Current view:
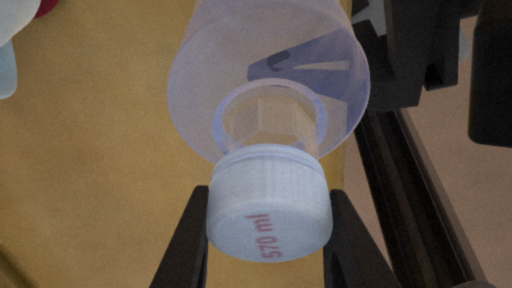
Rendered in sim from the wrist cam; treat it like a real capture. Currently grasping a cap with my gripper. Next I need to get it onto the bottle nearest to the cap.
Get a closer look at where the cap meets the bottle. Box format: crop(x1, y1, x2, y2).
crop(170, 90, 360, 280)
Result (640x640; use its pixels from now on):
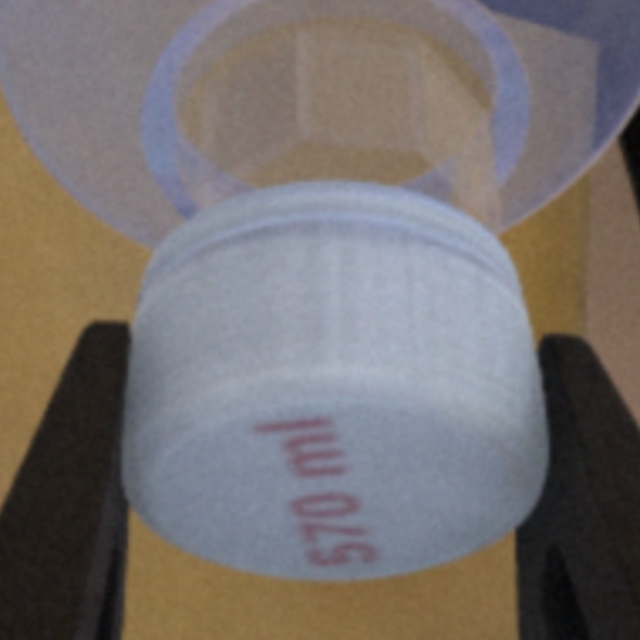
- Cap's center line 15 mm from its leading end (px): (332, 456)
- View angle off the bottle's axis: 44 degrees
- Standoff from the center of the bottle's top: 4 mm
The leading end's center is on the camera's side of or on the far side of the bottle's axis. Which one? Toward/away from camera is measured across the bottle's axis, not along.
Far side
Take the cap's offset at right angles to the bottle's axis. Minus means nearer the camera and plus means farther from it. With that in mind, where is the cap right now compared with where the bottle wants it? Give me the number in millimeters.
+2 mm
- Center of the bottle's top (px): (341, 251)
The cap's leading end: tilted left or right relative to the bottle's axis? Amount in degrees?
0 degrees
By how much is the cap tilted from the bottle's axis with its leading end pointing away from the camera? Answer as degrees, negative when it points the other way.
-8
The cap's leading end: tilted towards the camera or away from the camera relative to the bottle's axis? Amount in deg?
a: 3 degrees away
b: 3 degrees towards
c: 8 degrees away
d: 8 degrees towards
d
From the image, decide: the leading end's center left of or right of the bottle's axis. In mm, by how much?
Left, 1 mm
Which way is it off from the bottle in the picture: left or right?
Left
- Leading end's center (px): (329, 299)
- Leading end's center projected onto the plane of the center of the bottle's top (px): (328, 269)
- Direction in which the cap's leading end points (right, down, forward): [0.00, -0.76, 0.65]
